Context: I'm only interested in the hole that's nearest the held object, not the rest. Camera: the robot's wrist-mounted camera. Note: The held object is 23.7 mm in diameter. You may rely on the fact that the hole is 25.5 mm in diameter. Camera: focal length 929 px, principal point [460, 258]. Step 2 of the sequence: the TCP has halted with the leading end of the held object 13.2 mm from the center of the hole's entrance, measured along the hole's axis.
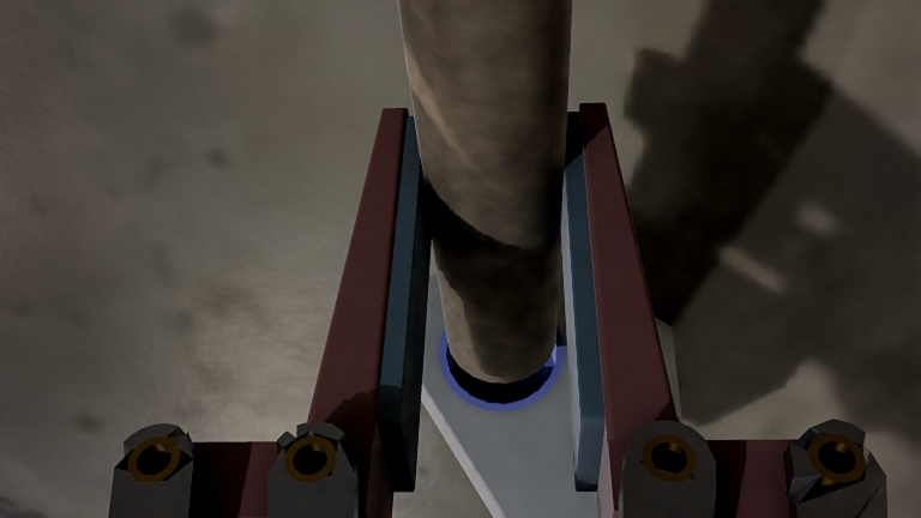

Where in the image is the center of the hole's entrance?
[501, 350]
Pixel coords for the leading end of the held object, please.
[501, 336]
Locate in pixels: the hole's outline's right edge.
[556, 344]
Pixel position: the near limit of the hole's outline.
[506, 403]
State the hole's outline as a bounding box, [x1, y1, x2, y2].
[446, 300, 556, 403]
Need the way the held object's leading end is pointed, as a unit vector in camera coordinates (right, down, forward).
[0.06, 0.52, 0.85]
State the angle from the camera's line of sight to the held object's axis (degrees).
27 degrees
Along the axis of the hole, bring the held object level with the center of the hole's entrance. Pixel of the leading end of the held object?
[503, 357]
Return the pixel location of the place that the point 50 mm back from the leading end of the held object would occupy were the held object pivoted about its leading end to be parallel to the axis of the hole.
[491, 231]
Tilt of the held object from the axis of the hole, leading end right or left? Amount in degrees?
Left, 1 degree
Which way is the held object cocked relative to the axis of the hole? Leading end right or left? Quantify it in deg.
Left, 1 degree
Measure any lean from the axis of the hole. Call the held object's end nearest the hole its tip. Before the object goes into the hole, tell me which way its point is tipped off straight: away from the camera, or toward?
Toward
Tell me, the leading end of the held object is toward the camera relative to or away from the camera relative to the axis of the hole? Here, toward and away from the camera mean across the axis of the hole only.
Toward
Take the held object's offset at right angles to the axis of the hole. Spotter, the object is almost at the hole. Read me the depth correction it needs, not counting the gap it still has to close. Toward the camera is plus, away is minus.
-1.8 mm
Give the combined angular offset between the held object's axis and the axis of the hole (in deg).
6 degrees
